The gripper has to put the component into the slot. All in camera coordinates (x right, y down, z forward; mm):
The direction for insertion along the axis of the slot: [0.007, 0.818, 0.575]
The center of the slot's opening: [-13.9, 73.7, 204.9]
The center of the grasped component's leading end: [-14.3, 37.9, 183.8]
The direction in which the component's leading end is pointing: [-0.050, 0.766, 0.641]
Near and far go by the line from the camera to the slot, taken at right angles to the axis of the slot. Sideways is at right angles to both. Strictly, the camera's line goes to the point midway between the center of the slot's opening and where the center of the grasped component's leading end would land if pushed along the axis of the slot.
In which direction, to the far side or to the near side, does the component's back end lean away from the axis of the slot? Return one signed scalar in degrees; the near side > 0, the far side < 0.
+5

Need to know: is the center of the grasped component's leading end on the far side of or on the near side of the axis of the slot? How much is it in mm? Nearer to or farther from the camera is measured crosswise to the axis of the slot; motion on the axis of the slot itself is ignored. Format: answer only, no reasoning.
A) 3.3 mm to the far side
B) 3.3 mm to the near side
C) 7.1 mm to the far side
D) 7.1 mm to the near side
A

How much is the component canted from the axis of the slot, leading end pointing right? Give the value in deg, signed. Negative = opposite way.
-3

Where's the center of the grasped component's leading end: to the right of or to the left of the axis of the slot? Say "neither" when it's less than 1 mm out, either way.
neither
